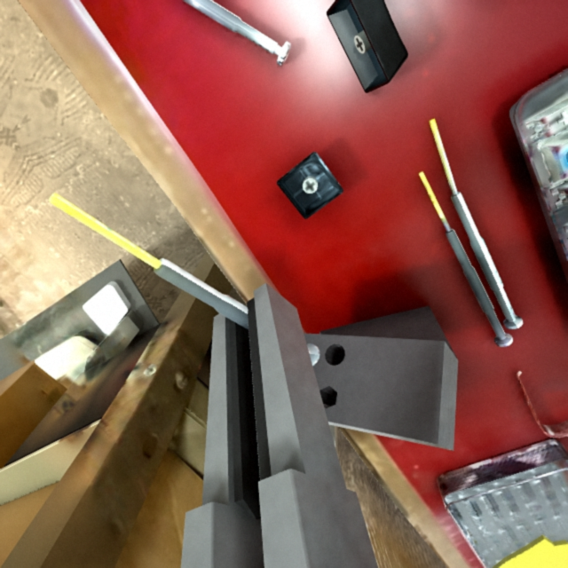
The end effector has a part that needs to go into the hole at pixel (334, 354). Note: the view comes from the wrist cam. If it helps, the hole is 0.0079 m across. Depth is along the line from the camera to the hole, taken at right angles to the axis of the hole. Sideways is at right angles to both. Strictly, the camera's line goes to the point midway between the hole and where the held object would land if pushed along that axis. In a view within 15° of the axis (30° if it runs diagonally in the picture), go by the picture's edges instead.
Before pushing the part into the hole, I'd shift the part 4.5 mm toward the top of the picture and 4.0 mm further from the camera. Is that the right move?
No. Swing the part's back end 6° nearer to the camera, pivoting on its leading end. Then make that move, and guide it straight in.
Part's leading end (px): (310, 356)
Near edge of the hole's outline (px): (343, 359)
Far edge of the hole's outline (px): (326, 349)
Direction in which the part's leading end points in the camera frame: [0.58, 0.45, 0.67]
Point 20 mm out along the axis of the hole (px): (307, 337)
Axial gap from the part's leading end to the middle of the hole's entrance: 19.3 mm
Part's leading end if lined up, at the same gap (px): (308, 338)
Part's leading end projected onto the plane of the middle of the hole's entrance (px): (337, 371)
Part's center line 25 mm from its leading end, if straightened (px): (264, 330)
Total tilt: 6°
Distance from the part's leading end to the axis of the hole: 6.0 mm
